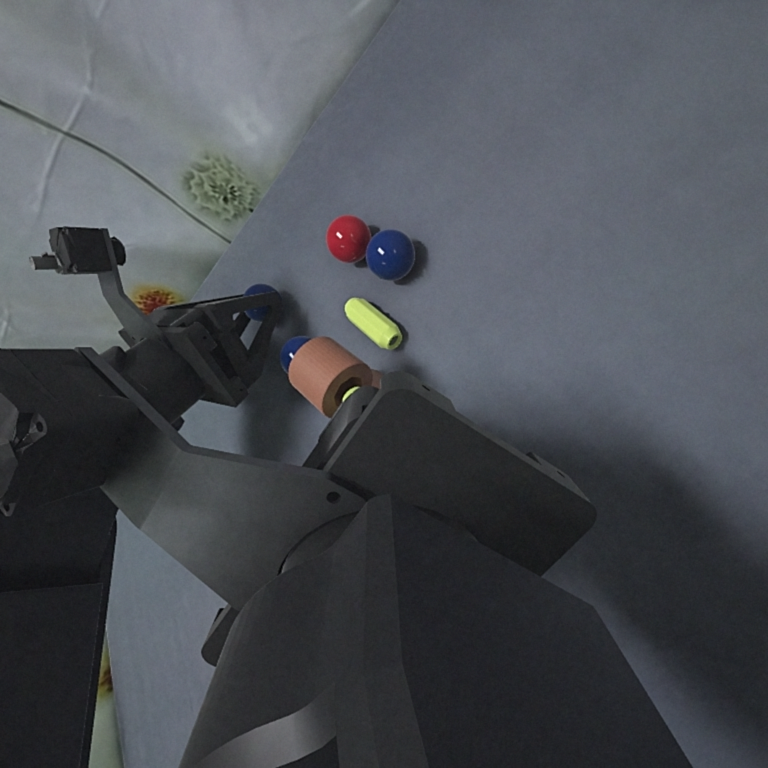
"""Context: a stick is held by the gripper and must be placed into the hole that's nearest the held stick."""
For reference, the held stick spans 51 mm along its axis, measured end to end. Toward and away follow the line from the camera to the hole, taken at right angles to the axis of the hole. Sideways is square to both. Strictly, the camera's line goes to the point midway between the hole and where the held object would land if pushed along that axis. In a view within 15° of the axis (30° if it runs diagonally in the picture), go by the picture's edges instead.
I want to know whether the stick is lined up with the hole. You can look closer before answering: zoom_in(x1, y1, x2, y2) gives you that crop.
zoom_in(300, 350, 400, 450)
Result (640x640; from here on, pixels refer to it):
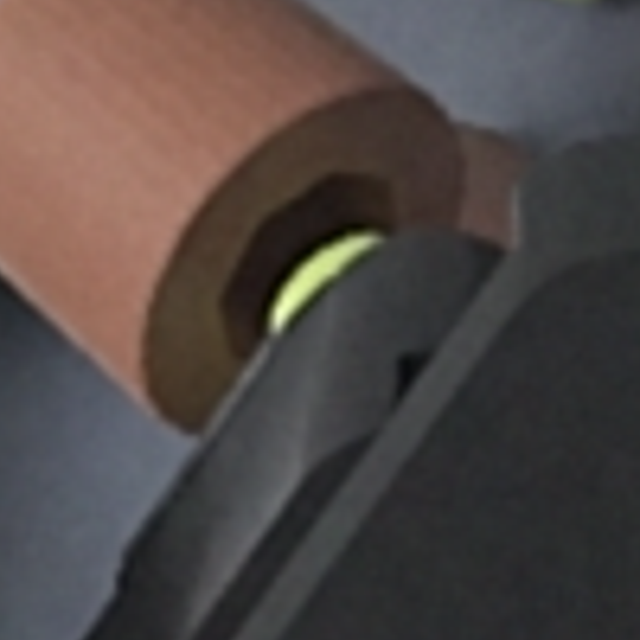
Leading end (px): x=337, y=296
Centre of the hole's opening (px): x=311, y=268
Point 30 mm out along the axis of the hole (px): x=542, y=463
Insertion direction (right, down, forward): [-0.68, -0.52, 0.51]
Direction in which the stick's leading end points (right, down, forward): [-0.59, -0.59, 0.54]
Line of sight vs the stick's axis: 55°
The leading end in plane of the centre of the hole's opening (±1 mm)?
No
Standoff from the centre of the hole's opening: 5.1 mm
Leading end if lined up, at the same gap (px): x=348, y=300
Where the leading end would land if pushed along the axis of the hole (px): x=300, y=265
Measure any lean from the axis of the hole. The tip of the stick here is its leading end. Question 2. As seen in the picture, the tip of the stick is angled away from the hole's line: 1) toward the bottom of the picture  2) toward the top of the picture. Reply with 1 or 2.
2
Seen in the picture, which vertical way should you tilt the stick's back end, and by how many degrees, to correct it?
Up, 6°
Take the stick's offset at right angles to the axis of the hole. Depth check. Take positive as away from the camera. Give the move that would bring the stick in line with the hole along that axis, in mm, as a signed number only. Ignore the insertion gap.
+1.7
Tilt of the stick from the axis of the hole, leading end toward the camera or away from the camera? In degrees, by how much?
Away, 1°
